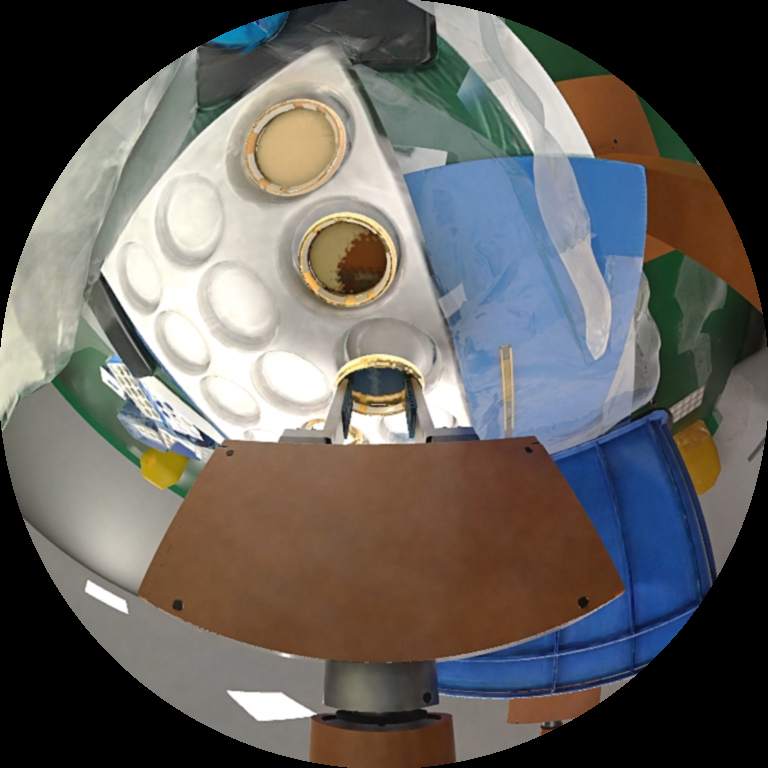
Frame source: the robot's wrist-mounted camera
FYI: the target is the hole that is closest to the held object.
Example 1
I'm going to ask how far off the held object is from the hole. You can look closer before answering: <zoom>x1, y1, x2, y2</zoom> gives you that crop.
<zoom>270, 250, 480, 460</zoom>
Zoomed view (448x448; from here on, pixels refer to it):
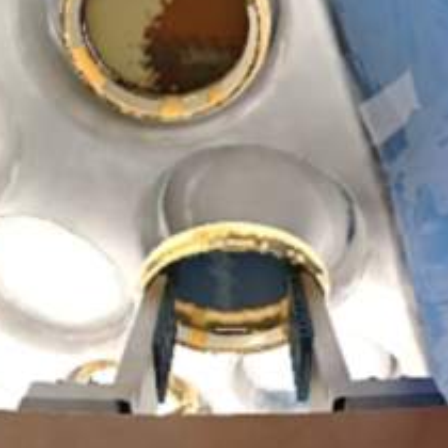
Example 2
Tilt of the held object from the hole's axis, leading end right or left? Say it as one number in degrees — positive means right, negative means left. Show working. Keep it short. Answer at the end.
Leading end at (232, 283)
10 mm back along its center line: (233, 306)
If it were straight, that would be at (229, 303)
The difference has a component of 4.3 px right
At about 2.91 px/mm, that's 4.3 / 2.91 = 1.5 mm
Its tail end leans asin(1.5 / 10) = 9° that way, so its leading end points left
Answer: -9
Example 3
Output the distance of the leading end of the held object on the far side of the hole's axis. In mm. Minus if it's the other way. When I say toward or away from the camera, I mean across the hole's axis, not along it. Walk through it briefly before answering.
Leading end at (232, 283), hole at (251, 248)
Gap along the axis ≈ 13.2 mm
Pushed straight in, it lands at (237, 258)
Its miss has a component of 12.5 px to the far side
Scale that way ≈ 2.06 px/mm
Offset = 12.5 / 2.06 = 6.1 mm
Answer: +6.1
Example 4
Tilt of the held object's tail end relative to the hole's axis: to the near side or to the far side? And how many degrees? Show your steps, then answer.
If it were straight, the held object would be seen about 44° from end-on
It's seen about 53° from end-on
Its tail end leans 53 - 44 = 9° to the far side, so its leading end points to the near side
Answer: Far side, 9°
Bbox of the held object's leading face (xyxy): [141, 219, 324, 332]
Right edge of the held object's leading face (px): (322, 287)
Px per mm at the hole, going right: 2.7
